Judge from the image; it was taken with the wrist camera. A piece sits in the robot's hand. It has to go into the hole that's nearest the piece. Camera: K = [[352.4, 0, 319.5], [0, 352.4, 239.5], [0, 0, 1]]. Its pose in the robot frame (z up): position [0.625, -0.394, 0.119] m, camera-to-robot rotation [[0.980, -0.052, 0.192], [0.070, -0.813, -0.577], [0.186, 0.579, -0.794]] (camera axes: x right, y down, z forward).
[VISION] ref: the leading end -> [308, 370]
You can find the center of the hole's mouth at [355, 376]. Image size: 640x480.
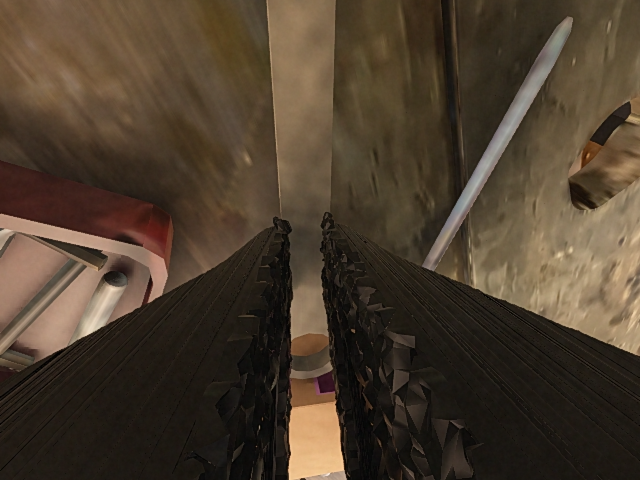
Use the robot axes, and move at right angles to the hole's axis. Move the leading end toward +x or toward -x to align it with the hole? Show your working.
Move to the right ≈ 14.5 mm, along [0.94, 0.00, 0.34]
Move further from the camera ≈ 2.6 mm, along [0.34, 0.00, -0.94]
x: 14.5 × 0.94 + 2.6 × 0.34 = 14.5 mm
Final answer: +x
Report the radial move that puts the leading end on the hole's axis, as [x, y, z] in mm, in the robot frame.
[14.5, 0.0, 2.4]
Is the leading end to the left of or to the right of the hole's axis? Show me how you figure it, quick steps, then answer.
Leading end at [308, 370], hole at [355, 376]
Gap along the axis ≈ 2.7 mm
Pushed straight in, it lands at [307, 375]
Its miss has a component of 47.2 px to the left
Scale that way ≈ 3.26 px/mm
Offset = 47.2 / 3.26 = 14.5 mm
Final answer: left
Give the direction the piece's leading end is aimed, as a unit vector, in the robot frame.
[0.05, -1.00, 0.08]
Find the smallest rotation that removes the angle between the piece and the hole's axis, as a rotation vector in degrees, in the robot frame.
[5, 0, -3]
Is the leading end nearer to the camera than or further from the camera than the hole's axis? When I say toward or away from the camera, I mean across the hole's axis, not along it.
nearer
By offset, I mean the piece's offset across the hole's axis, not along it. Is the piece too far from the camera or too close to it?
Too close to the camera, by 2.6 mm.
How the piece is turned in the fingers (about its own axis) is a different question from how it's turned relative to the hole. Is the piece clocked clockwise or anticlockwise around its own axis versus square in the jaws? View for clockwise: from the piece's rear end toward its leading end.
anticlockwise
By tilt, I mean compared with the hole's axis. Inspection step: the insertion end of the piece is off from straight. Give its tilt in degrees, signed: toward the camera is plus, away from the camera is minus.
3°
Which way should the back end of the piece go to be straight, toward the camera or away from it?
Toward the camera, by 3°.
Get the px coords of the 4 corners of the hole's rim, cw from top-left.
[315, 370], [386, 361], [395, 383], [320, 393]
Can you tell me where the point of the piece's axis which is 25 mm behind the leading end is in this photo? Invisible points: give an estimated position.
[307, 307]
